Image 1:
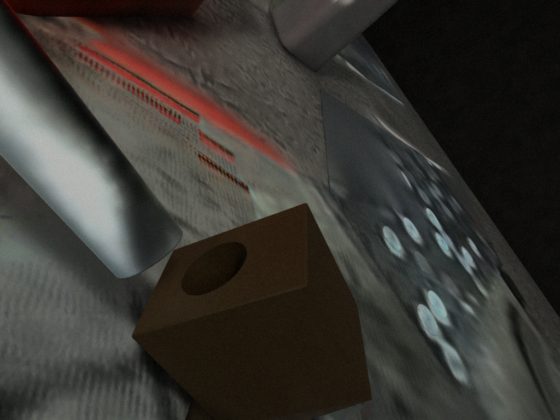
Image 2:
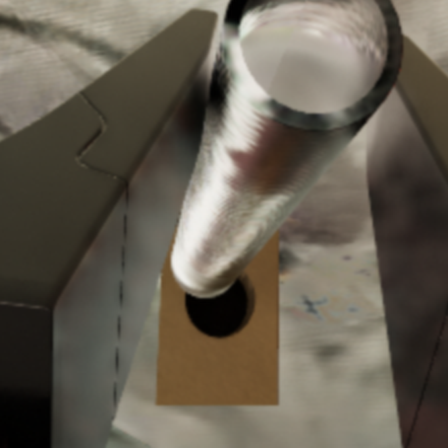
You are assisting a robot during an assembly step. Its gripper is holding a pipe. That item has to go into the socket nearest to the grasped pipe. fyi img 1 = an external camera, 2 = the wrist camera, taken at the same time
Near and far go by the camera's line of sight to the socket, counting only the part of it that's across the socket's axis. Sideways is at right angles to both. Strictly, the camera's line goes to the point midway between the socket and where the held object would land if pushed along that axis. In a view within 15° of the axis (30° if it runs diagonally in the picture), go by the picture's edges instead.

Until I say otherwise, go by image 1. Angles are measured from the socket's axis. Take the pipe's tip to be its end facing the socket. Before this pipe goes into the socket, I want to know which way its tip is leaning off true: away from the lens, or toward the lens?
Toward the lens
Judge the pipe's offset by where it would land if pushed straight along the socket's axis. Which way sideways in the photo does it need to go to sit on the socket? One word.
right
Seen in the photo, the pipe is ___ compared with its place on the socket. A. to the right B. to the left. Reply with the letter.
B
